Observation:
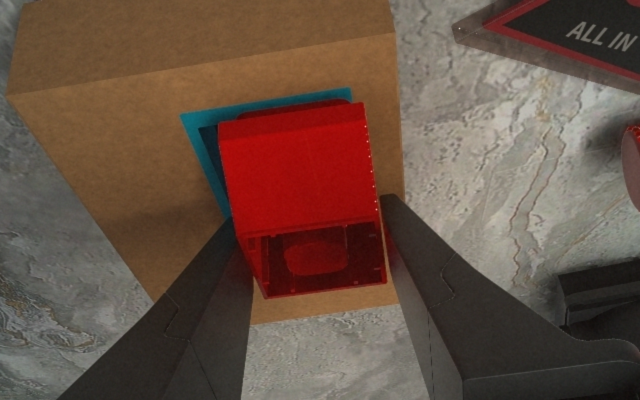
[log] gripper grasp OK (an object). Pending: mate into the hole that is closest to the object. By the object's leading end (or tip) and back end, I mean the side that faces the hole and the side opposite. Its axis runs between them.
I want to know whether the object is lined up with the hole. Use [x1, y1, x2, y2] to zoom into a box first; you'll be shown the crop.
[90, 0, 440, 350]
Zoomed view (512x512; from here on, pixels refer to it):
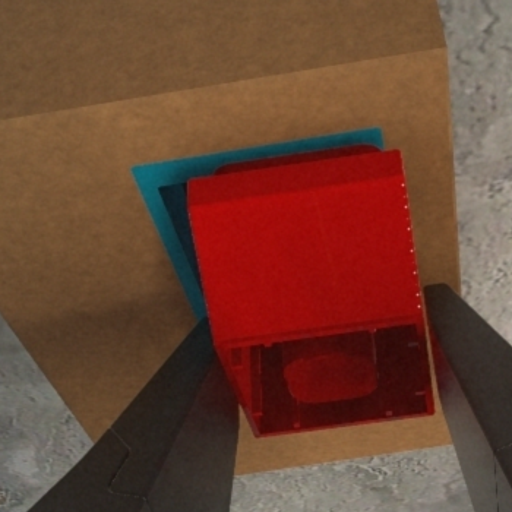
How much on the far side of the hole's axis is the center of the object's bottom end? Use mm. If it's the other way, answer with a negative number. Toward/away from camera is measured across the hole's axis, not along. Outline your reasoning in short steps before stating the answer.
Leading end at x=321, y=262, hole at x=294, y=286
Gap along the axis ≈ 1.2 mm
Pushed straight in, it lands at x=321, y=256
Its miss has a component of 27.6 px towards the camera
Scale that way ≈ 3.29 px/mm
Offset = 27.6 / 3.29 = 8.4 mm
So: -8.4
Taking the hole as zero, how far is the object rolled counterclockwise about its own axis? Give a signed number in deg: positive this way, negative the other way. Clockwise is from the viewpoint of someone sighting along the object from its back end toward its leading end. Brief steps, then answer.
Across its leading end, its midline runs from x=246, y=272 to x=398, y=251
Matched to the hole, that would run from x=246, y=272 to x=398, y=251
So it's rolled about 0°
So: 0
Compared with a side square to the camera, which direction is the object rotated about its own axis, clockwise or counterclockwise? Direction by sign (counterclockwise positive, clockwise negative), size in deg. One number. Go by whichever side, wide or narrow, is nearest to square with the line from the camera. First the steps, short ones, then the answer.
Across its leading end, its midline runs from x=246, y=272 to x=398, y=251
Square to the camera, that would run from x=245, y=268 to x=398, y=255
So it's rolled about 5° counterclockwise
So: 5
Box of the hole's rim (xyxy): [156, 153, 399, 386]
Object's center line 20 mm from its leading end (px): x=330, y=361
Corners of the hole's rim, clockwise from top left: x=156, y=187, x=366, y=153, x=399, y=363, x=240, y=386
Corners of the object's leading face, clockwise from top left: x=207, y=164, x=382, y=138, x=410, y=338, x=276, y=356
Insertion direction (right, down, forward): [-0.10, -0.82, 0.56]
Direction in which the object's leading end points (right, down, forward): [-0.08, -0.83, 0.56]
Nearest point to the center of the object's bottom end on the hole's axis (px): x=295, y=292
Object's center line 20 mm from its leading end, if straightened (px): x=332, y=361
